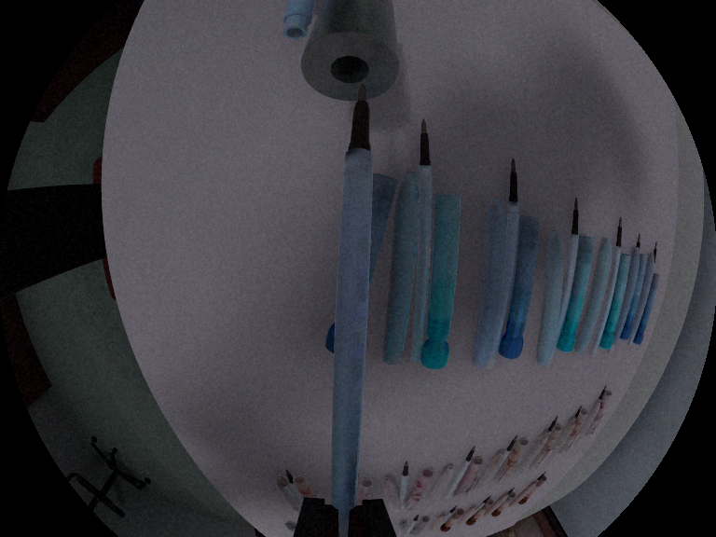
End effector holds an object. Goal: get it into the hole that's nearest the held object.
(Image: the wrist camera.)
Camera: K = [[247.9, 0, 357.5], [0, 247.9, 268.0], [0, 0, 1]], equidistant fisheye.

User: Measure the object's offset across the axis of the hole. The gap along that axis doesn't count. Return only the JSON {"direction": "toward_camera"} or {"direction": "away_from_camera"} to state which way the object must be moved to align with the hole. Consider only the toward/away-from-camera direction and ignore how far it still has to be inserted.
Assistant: {"direction": "toward_camera"}
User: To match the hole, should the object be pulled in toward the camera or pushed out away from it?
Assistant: Pulled in
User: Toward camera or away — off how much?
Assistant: 2 mm away from the camera.
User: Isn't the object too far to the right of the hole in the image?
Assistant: Yes
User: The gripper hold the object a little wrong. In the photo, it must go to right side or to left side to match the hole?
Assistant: Left side
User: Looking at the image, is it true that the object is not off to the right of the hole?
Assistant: No
